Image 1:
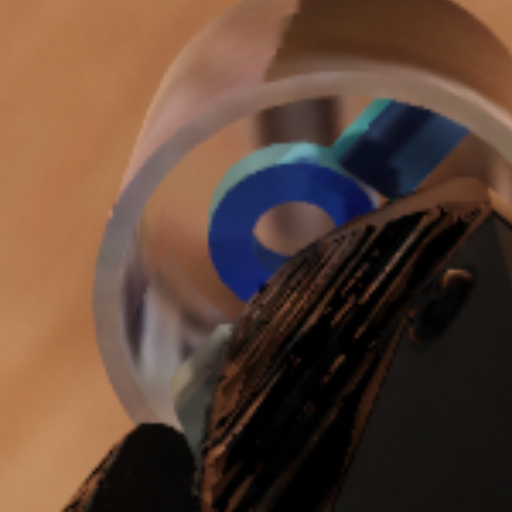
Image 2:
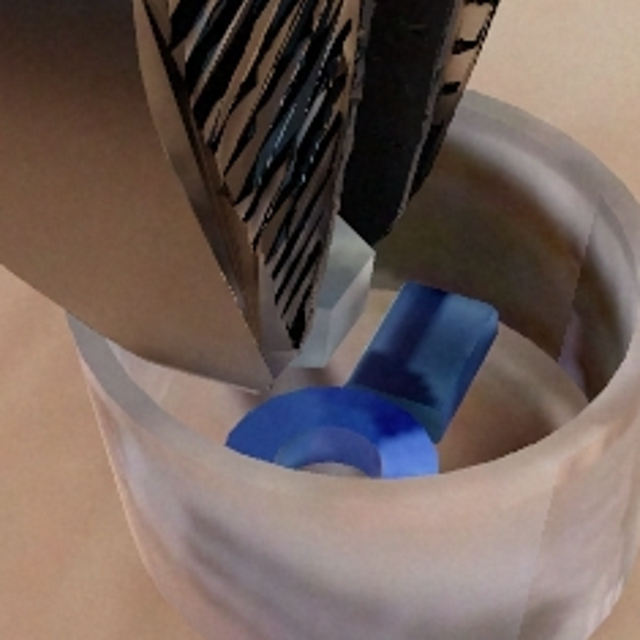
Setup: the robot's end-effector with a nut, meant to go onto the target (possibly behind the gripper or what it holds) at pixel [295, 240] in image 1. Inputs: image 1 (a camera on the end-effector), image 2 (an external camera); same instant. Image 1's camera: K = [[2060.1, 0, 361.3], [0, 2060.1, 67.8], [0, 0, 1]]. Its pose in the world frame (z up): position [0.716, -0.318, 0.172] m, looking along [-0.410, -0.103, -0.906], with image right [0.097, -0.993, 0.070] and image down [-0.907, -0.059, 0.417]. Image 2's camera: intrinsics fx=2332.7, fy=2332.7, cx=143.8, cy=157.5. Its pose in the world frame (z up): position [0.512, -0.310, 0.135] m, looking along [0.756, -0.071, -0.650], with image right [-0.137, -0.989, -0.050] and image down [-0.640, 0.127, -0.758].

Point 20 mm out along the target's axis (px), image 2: [328, 264]
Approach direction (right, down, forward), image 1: [-0.07, -0.42, 0.91]
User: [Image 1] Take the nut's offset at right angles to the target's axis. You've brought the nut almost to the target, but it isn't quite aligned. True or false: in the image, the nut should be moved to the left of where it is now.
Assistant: False
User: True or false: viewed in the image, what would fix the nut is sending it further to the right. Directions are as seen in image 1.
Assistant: True
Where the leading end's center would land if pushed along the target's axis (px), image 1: [242, 265]
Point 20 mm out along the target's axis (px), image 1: [305, 359]
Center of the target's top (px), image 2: [328, 465]
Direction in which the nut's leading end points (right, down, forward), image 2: [-0.06, 0.78, 0.62]
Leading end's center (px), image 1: [246, 385]
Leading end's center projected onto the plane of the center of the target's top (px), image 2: [272, 505]
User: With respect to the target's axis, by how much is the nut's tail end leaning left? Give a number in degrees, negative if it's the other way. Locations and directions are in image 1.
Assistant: -7
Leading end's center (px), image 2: [267, 306]
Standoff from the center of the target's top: 19.8 mm
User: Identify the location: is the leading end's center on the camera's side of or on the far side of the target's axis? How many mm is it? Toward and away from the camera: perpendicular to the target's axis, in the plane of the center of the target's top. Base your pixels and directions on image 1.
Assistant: Far side, 2.3 mm
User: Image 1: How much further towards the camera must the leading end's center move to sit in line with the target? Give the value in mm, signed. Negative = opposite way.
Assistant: 2.3
